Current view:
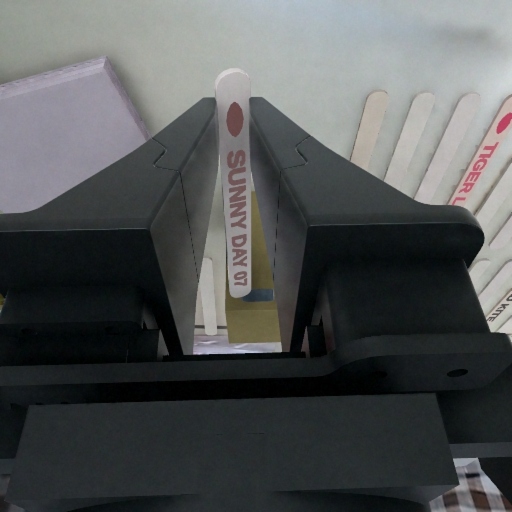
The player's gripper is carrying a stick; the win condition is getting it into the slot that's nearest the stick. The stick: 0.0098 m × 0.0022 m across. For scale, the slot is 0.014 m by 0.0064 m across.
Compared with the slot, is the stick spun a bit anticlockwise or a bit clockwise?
anticlockwise
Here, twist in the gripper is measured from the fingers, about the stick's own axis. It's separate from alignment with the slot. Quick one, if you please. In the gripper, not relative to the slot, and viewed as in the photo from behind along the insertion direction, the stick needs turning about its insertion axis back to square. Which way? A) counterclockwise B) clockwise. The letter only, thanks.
B
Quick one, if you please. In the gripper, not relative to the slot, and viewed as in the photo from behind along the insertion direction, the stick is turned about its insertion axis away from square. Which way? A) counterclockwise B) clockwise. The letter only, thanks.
A
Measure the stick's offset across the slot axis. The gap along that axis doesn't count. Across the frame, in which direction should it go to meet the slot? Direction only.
right
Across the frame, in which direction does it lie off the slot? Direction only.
left
